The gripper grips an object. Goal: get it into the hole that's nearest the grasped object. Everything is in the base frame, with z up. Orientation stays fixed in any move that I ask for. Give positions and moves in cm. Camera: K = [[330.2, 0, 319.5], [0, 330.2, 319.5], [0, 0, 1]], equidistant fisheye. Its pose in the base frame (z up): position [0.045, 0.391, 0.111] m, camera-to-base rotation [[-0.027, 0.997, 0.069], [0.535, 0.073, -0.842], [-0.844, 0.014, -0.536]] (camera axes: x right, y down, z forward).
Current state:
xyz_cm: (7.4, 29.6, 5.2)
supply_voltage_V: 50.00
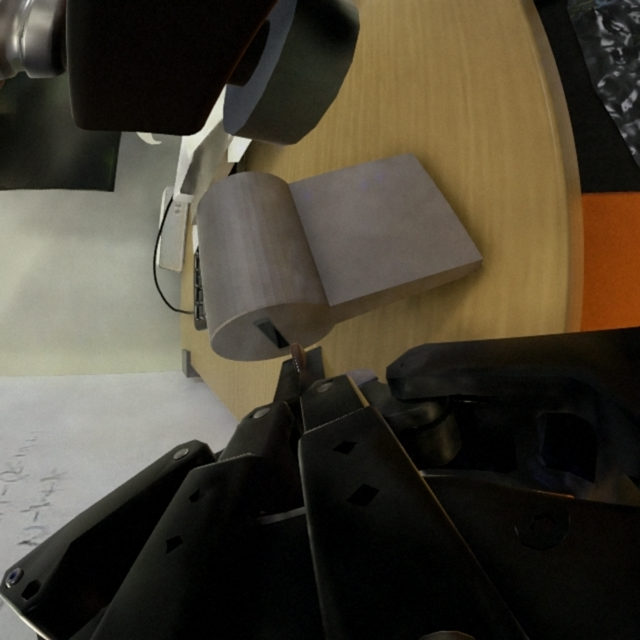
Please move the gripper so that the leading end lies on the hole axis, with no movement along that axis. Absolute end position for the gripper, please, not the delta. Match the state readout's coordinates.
(7.8, 29.1, 5.7)
